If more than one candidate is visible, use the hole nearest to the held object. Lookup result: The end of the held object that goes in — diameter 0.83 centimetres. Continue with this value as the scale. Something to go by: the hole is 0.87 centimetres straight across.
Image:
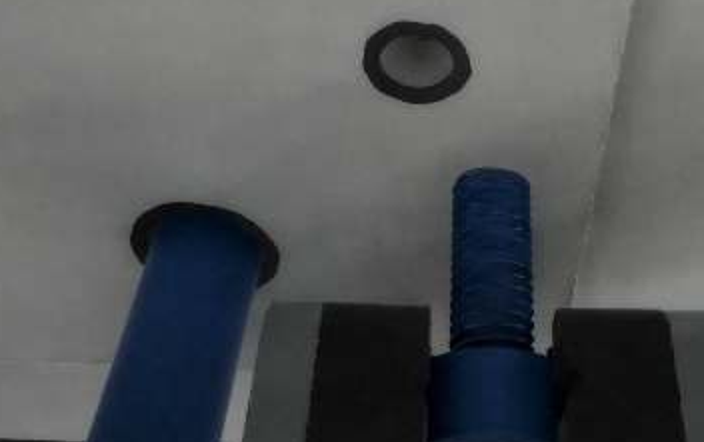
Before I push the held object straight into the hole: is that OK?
Not yet. Swing the held object's rear end 12 deg nearer to the camera, pivoting on its leading end. Move the held object 9.1 mm to the left. Then guide it straight in.
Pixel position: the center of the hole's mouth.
[416, 64]
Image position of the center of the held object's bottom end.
[491, 185]
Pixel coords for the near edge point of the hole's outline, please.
[416, 34]
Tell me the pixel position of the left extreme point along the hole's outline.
[379, 62]
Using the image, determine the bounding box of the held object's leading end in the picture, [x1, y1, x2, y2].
[452, 164, 530, 204]
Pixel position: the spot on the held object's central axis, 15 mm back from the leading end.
[490, 317]
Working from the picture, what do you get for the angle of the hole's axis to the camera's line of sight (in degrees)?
40
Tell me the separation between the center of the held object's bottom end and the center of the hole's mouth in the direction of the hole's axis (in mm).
19.2
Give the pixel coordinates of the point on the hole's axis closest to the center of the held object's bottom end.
[405, 181]
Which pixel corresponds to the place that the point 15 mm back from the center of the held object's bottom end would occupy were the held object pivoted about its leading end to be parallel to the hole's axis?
[490, 301]
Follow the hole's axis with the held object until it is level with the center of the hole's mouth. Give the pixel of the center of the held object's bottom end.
[492, 67]
